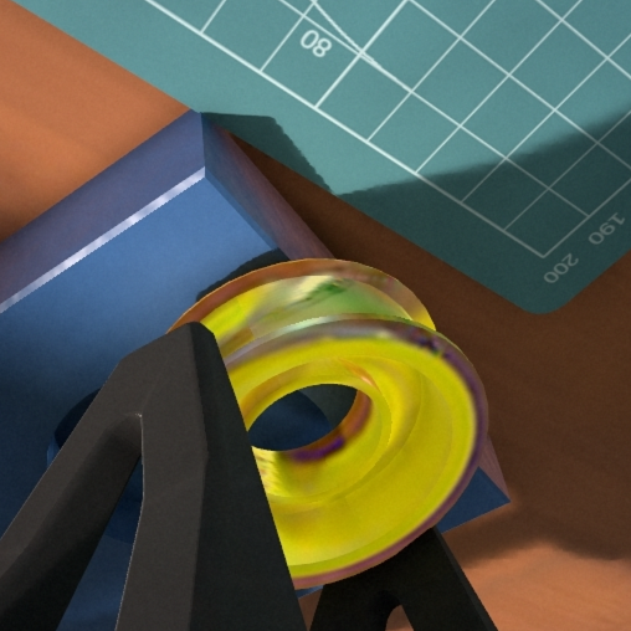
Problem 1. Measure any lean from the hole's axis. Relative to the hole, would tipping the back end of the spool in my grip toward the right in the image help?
No
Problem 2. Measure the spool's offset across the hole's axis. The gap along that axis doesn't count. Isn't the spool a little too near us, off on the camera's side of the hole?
Yes
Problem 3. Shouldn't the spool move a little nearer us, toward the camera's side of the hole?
No
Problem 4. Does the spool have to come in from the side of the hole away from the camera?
No
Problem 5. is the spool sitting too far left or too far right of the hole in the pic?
too far right
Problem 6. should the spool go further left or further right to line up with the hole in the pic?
further left
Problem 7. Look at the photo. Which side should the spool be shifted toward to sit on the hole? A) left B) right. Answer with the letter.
A
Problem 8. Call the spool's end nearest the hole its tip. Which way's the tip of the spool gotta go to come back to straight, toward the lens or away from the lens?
Toward
